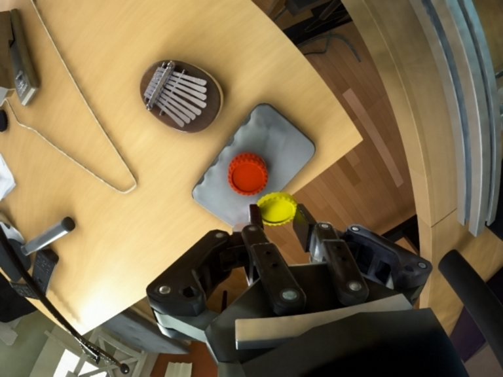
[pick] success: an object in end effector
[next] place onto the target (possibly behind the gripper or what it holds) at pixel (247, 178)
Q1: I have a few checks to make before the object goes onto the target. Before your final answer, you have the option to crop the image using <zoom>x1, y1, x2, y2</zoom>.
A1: <zoom>180, 120, 330, 270</zoom>
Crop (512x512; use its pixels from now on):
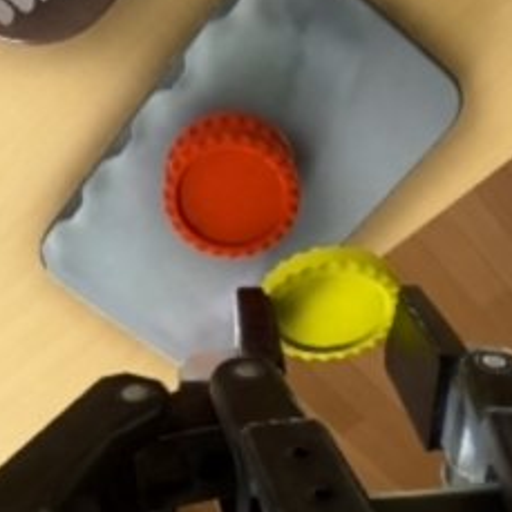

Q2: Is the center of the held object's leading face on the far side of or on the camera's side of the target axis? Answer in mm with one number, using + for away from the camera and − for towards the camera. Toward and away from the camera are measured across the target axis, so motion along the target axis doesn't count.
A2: +18

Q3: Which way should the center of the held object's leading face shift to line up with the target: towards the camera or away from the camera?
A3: Towards

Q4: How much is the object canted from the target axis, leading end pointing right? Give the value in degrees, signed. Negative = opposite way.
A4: -2.1

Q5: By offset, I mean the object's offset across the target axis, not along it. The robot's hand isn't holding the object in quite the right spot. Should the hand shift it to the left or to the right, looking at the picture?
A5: It should shift it to the left.

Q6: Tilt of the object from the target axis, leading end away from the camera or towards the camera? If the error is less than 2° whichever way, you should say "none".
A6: Towards
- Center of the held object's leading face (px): [328, 295]
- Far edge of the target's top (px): [237, 258]
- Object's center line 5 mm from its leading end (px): [331, 312]
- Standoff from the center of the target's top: 18 mm
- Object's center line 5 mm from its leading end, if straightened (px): [330, 307]
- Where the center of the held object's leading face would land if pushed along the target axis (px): [321, 257]
